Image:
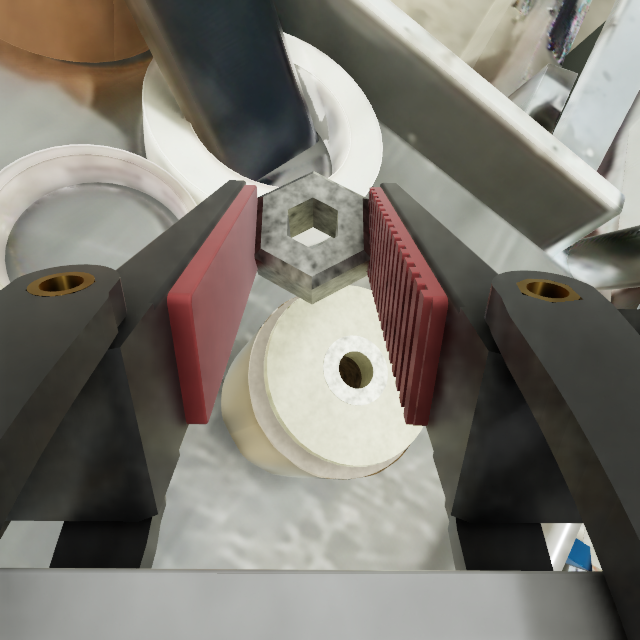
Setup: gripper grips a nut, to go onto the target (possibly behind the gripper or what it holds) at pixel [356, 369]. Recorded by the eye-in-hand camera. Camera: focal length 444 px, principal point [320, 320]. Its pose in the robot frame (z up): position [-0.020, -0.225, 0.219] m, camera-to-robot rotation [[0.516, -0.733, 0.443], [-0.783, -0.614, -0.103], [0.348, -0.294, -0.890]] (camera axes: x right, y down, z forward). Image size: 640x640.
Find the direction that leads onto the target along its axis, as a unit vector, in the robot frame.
[0.00, 0.00, -1.00]

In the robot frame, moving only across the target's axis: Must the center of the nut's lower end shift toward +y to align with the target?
No

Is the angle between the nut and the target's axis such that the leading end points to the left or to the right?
Right

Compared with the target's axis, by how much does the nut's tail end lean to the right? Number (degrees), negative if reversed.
-20

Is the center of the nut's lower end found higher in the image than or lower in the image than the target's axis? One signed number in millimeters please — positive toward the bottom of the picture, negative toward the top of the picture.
-26

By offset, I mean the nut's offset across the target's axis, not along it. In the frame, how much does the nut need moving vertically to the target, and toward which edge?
26 mm, toward the bottom edge

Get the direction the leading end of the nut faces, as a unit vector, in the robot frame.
[0.19, -0.28, -0.94]
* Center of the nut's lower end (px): [312, 250]
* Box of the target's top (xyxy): [267, 284, 434, 466]
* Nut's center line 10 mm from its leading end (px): [312, 233]
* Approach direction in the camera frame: [-0.35, 0.29, 0.89]
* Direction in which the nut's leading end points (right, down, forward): [-0.01, 0.31, 0.95]
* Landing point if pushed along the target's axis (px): [279, 293]
